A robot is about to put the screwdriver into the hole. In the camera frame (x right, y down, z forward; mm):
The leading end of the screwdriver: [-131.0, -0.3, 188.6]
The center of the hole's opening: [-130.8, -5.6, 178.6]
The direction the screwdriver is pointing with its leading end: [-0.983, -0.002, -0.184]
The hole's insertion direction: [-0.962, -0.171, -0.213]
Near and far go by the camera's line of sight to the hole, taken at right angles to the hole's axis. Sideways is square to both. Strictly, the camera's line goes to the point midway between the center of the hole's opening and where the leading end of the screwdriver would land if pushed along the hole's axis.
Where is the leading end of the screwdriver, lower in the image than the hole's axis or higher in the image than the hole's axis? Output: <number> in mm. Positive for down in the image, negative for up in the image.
4

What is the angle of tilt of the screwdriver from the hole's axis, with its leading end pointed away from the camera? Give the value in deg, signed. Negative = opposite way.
3

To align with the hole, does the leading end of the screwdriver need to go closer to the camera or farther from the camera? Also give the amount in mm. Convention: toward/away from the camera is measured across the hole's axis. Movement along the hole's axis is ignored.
Closer, 10 mm

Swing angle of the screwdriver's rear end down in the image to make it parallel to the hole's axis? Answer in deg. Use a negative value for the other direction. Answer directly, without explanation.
10
